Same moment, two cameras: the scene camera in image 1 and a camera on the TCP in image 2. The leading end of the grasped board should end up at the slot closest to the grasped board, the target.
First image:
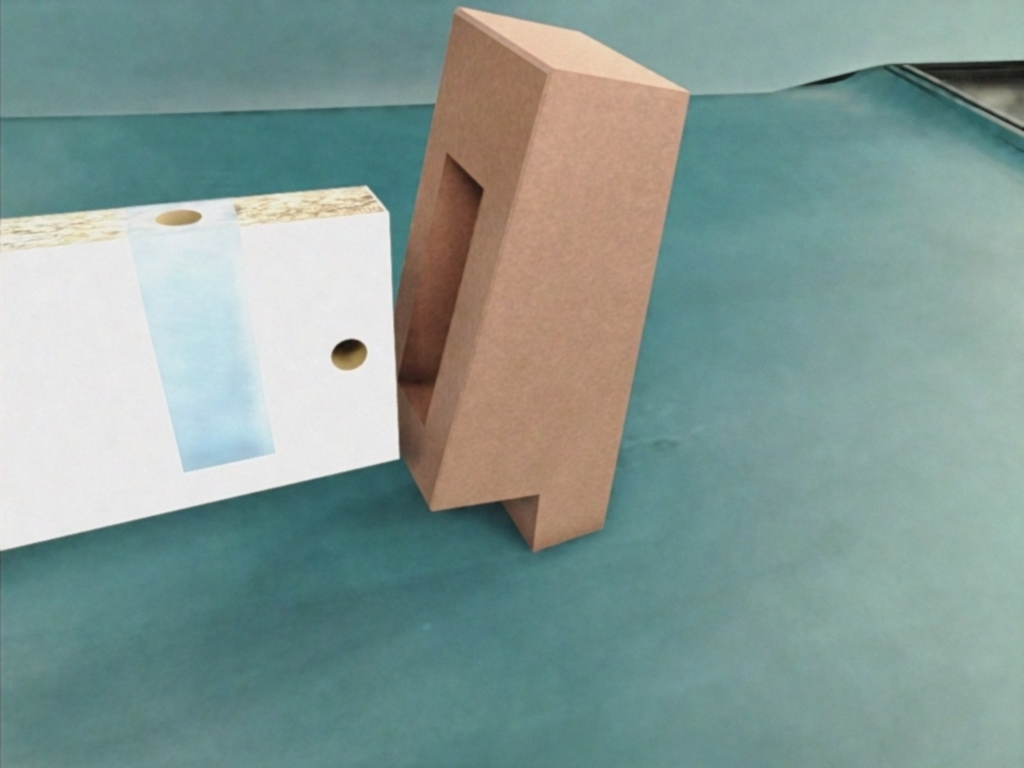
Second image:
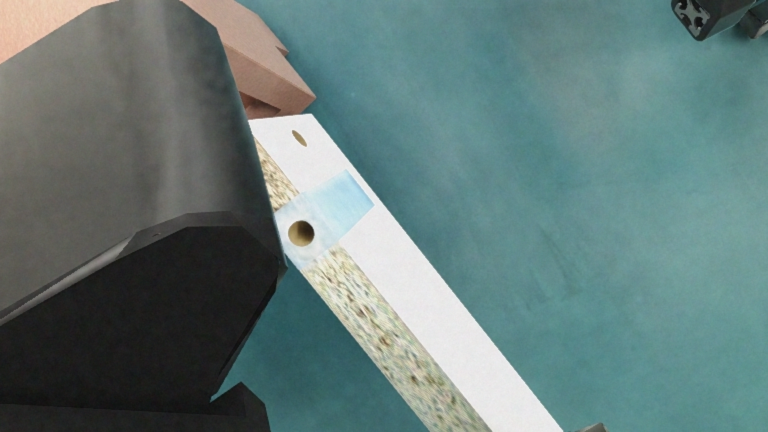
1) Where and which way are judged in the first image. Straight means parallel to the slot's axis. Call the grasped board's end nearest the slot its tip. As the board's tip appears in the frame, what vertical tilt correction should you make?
Tip tilted down

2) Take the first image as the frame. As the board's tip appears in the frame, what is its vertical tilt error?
Tip tilted up

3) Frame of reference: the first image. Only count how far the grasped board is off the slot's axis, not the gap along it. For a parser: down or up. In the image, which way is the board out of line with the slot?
down

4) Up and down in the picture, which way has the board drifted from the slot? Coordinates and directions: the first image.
Down

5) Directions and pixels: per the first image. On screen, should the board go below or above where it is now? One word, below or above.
above

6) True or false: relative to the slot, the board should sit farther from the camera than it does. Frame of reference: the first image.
True

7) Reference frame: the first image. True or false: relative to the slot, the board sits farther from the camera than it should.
False

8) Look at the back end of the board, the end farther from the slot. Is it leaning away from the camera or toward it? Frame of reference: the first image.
Away

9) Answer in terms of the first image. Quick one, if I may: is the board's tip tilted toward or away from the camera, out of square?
Toward
